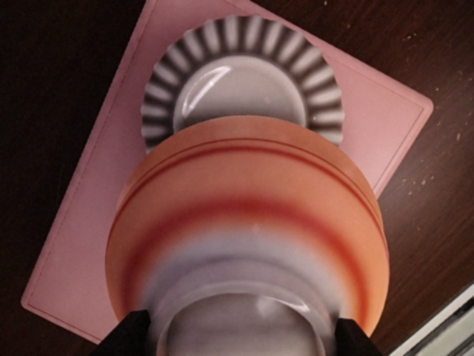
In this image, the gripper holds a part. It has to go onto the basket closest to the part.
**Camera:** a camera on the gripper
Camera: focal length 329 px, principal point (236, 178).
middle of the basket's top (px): (207, 215)
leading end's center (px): (245, 248)
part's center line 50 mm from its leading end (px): (241, 337)
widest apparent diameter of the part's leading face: 267 px
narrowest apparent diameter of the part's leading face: 235 px
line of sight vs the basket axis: 19 degrees
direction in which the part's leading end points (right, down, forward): [0.05, -0.32, 0.95]
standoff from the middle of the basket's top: 80 mm
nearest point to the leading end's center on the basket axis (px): (181, 268)
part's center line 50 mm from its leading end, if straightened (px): (240, 317)
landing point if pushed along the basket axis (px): (249, 201)
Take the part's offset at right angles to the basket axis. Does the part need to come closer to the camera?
No.
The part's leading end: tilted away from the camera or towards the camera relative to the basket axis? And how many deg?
towards, 8 degrees
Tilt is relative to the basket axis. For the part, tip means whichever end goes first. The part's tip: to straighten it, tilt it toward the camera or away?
Away, by 8°.
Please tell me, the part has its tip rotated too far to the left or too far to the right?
Too far to the left.
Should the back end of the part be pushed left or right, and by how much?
Left, 2°
